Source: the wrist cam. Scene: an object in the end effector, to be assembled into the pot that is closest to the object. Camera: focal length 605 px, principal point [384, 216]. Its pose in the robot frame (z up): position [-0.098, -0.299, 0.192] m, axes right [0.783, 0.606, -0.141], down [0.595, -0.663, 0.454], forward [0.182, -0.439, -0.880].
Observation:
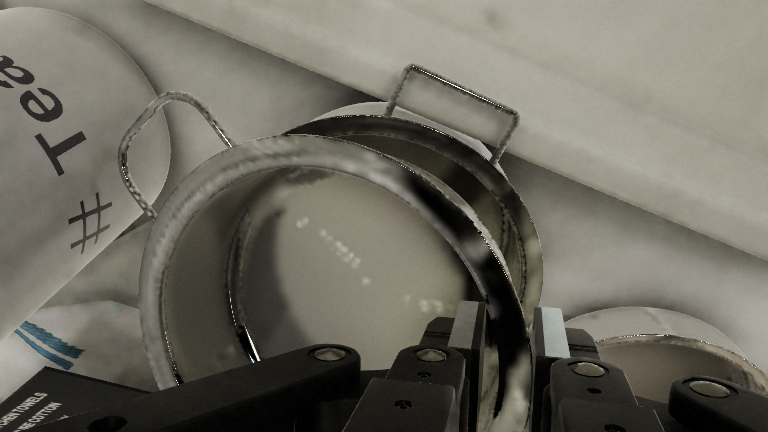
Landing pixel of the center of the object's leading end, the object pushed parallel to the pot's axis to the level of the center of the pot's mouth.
[371, 272]
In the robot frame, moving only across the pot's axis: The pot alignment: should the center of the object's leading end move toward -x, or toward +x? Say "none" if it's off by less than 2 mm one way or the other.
none
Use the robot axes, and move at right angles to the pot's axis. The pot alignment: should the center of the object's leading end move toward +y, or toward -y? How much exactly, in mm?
-y, 1 mm
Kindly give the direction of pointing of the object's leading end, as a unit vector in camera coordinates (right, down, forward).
[0.35, -0.24, 0.91]
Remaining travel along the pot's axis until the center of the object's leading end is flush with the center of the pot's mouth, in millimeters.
16 mm
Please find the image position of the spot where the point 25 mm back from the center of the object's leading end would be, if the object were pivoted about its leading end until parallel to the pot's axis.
[344, 361]
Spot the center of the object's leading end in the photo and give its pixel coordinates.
[362, 301]
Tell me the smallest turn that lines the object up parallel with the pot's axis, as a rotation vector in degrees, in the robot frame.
[2, 17, 0]
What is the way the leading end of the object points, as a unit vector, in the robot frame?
[0.29, -0.03, -0.96]
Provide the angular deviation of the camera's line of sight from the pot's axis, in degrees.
34.1°
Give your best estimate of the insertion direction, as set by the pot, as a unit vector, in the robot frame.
[0.00, 0.00, -1.00]
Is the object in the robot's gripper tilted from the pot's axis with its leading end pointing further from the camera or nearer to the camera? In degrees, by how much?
further, 8.4°
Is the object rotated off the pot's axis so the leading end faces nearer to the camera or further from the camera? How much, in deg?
further, 8.4°
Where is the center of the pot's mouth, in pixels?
[371, 275]
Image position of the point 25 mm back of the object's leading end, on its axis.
[323, 339]
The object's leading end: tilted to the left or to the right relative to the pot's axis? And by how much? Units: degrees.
right, 15.0°
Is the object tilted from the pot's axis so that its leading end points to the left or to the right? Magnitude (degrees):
right, 15.0°
